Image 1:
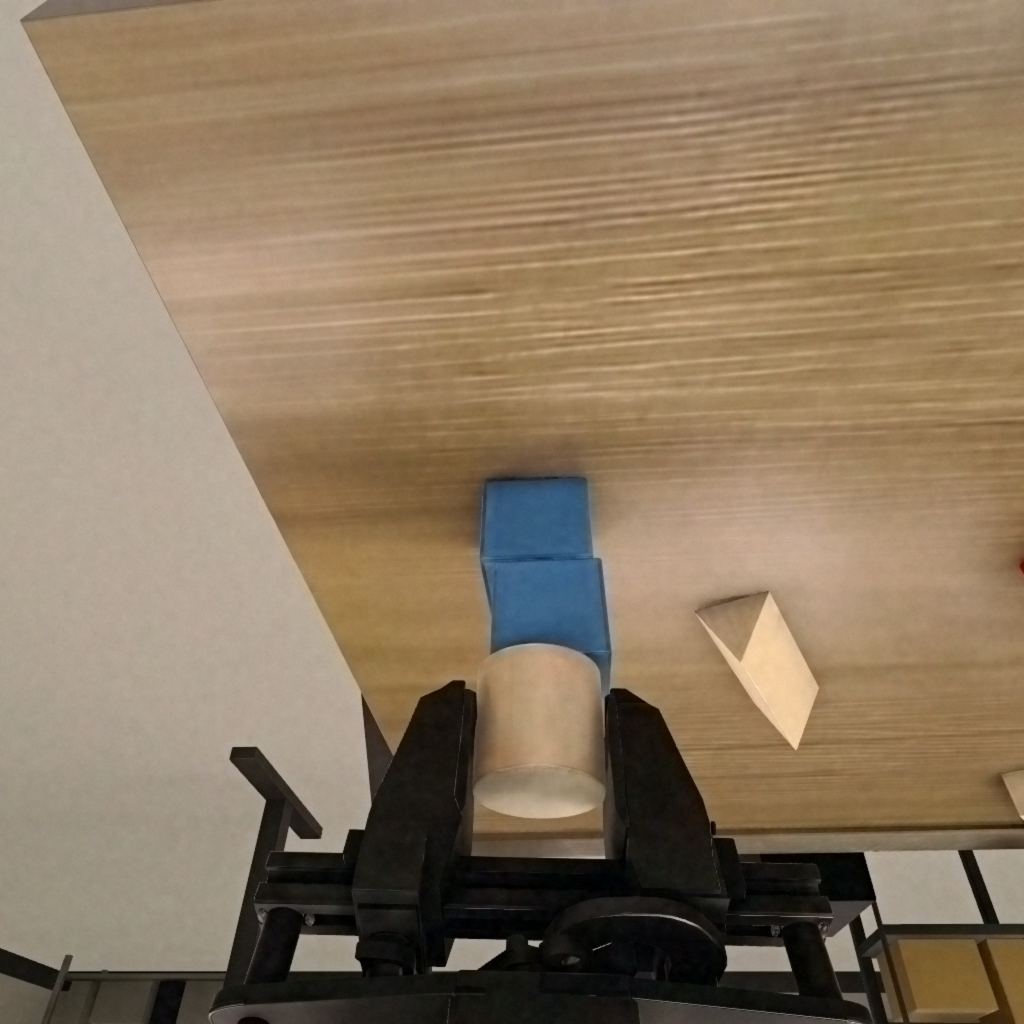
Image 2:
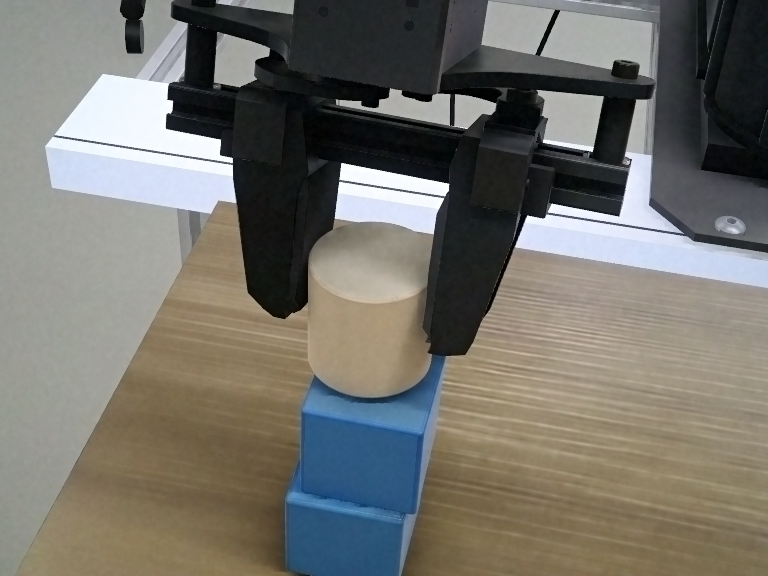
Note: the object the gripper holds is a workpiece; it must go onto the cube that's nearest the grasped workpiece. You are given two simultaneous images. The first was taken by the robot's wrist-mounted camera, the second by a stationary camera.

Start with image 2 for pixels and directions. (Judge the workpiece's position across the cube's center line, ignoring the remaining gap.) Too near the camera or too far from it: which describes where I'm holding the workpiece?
Too far from it.
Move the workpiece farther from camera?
No
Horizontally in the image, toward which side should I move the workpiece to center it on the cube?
The right.
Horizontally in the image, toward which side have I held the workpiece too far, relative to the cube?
The left.
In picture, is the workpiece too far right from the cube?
No
